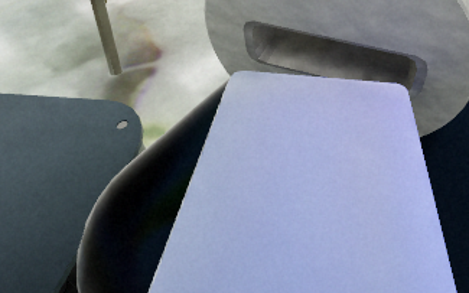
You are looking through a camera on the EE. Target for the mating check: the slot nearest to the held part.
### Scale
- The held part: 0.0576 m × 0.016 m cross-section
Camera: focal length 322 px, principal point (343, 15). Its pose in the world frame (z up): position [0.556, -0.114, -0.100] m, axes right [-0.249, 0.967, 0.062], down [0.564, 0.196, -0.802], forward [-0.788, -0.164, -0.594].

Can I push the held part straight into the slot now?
No. Tilt the held part's rear end 14° left and 6° away from the camera, pivoting on its leading end. Turn it 4° counterclockwise, as seen from its rear end. Move the held part 0.0015 m toward the camera. Then push it straight in.

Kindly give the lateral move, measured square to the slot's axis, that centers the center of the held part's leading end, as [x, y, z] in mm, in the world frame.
[0.0, -0.2, 1.6]

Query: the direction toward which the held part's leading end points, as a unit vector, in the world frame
[-0.96, -0.27, -0.04]

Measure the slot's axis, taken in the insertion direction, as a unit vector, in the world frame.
[-1.00, 0.00, 0.00]
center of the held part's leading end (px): (320, 89)
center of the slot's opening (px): (330, 59)
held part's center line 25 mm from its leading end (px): (316, 159)
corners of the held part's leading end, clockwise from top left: (234, 66), (405, 81), (396, 109), (236, 97)
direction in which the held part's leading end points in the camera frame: [-0.02, -0.56, 0.83]
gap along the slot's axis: 0.0128 m
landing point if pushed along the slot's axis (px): (330, 63)
